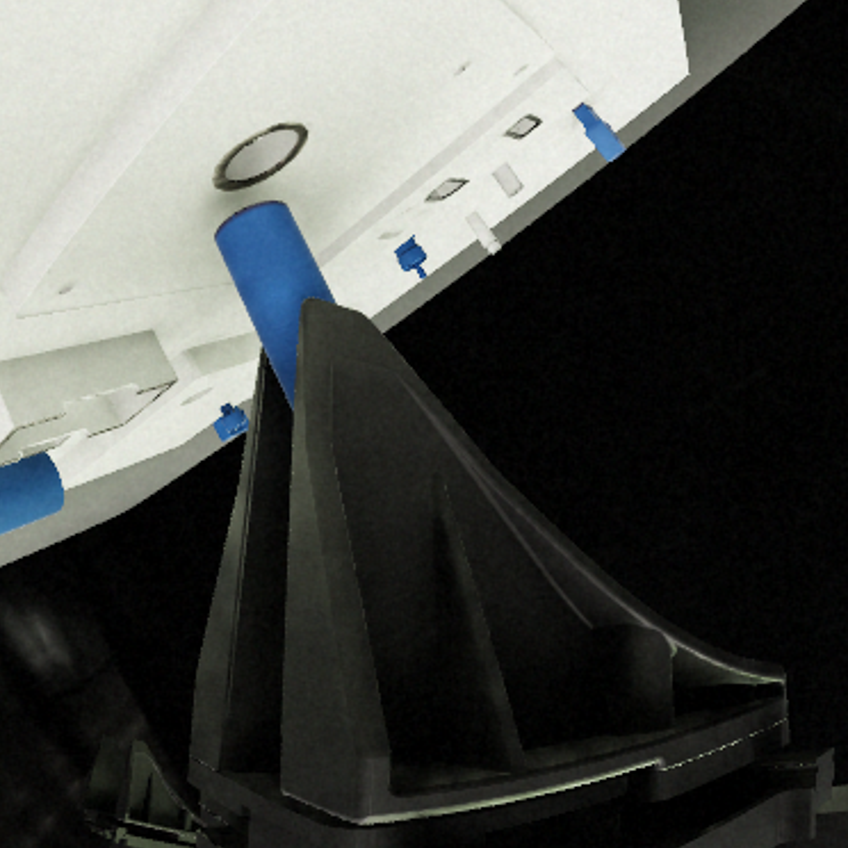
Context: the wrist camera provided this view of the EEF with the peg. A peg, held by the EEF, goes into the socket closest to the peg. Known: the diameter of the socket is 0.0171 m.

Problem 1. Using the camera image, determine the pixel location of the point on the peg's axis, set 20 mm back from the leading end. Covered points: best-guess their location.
[294, 312]

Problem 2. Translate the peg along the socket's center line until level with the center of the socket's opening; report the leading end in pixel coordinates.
[221, 172]

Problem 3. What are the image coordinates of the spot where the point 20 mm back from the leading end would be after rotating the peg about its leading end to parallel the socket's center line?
[302, 309]

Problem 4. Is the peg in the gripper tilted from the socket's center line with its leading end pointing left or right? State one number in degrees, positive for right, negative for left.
5

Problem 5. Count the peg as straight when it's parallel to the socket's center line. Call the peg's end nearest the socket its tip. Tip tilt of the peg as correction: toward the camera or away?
As correction, the tip should be tilted 3° toward the camera.

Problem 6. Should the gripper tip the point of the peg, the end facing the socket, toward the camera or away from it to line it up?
Toward the camera

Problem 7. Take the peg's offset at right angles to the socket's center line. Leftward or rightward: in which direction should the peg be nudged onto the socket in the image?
Rightward

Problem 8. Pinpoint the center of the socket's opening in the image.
[262, 157]

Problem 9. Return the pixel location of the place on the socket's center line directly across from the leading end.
[291, 204]

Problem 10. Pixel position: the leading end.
[250, 221]

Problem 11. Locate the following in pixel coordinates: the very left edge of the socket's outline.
[226, 179]

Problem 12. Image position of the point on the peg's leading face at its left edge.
[214, 240]

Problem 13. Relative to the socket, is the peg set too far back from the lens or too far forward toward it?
Too far forward toward the lens, 3.8 mm.
